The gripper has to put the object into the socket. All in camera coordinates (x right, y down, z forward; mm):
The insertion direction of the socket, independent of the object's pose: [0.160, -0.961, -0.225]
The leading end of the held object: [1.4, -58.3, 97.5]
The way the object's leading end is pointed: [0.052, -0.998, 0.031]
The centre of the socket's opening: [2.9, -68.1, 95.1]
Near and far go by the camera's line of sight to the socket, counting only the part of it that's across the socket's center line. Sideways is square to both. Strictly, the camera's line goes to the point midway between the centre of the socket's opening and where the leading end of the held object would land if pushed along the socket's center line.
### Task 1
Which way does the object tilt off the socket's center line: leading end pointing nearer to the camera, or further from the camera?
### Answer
Further
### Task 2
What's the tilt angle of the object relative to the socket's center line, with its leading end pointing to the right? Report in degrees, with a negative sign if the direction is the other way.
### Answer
-5.3
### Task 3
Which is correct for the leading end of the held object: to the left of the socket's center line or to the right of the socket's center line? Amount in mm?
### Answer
Right, 0.1 mm
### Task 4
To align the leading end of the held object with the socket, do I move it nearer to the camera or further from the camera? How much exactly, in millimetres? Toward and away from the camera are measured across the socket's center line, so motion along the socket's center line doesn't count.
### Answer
Nearer, 0.1 mm
